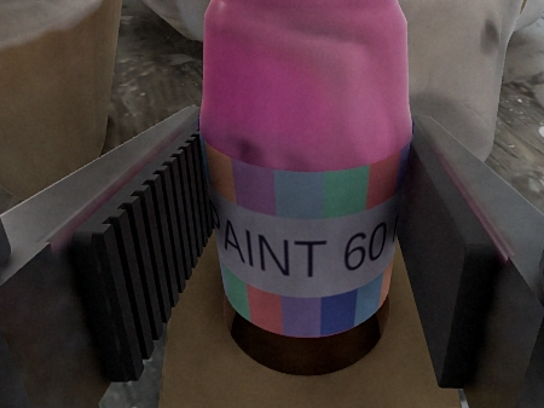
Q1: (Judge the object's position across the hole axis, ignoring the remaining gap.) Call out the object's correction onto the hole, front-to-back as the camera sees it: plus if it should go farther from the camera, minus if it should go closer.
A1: -2.4 mm

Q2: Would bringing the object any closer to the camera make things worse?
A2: No

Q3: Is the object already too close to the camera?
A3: No

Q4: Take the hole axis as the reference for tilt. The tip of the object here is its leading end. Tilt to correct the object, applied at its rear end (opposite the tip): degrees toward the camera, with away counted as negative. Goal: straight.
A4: 12°
